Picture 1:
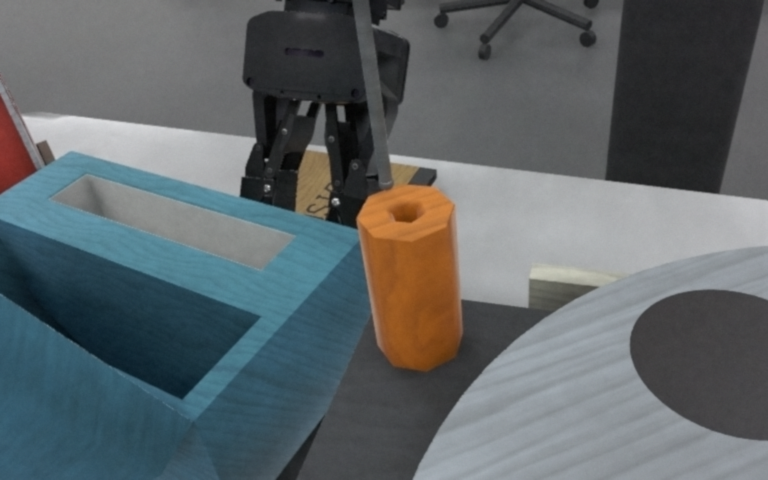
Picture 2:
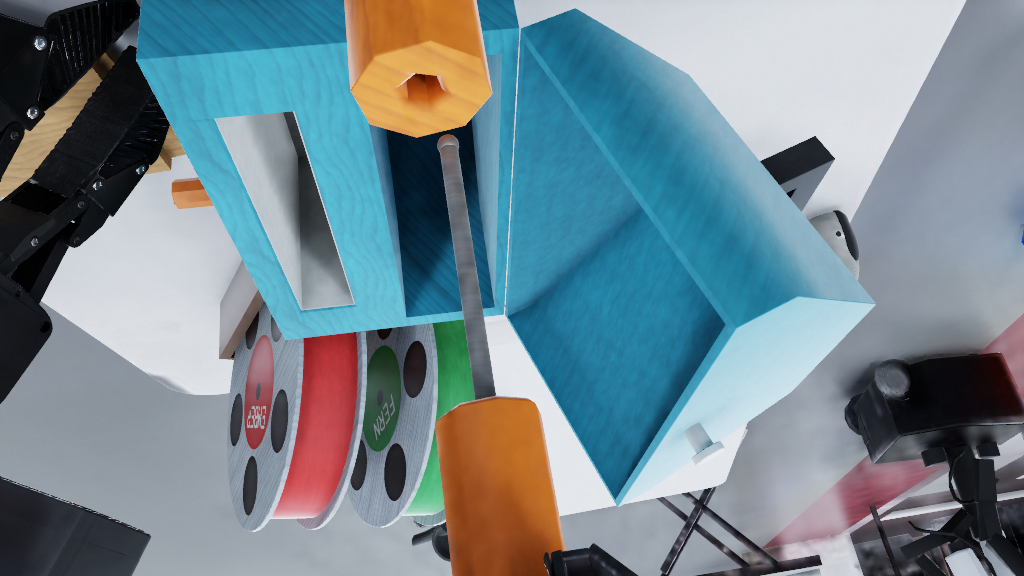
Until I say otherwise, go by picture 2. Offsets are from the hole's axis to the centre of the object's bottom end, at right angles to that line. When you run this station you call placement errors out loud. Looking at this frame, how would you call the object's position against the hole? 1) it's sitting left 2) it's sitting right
2
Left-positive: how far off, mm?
-3 mm
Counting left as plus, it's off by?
-3 mm
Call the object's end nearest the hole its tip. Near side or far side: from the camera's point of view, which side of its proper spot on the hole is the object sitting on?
Far side
